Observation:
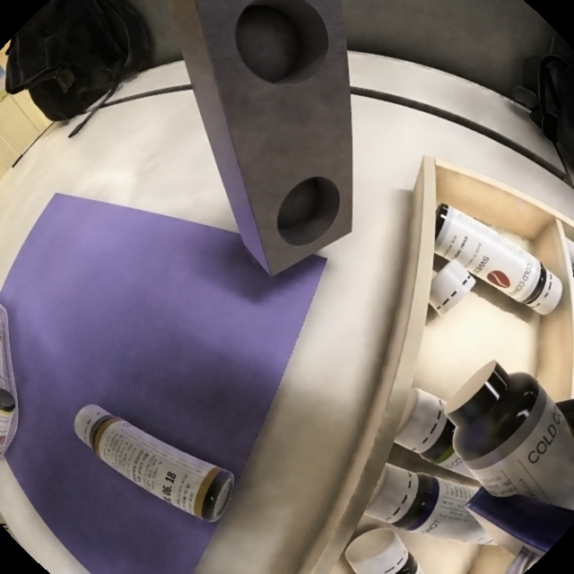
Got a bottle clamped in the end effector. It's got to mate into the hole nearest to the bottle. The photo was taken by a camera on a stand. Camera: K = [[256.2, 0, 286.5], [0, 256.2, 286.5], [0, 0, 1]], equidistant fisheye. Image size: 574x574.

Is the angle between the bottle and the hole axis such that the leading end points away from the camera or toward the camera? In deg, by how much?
Toward, 4°

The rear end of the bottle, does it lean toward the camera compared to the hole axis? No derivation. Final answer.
No

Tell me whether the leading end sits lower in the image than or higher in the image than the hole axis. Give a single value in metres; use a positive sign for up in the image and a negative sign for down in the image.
-0.0058

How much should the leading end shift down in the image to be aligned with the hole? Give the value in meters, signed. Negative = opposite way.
-0.0058

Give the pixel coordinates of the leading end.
[470, 387]

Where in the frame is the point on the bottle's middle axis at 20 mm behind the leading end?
[518, 444]

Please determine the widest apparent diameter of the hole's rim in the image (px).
76 px

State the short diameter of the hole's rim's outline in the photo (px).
53 px

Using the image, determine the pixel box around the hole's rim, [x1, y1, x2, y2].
[277, 176, 339, 245]

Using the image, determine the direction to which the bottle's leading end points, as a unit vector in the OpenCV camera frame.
[-0.56, -0.64, 0.53]

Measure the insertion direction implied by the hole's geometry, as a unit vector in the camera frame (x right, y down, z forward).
[-0.53, -0.61, 0.59]

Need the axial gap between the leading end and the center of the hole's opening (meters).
0.0658 m

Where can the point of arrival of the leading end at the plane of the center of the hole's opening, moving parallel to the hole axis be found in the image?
[301, 228]
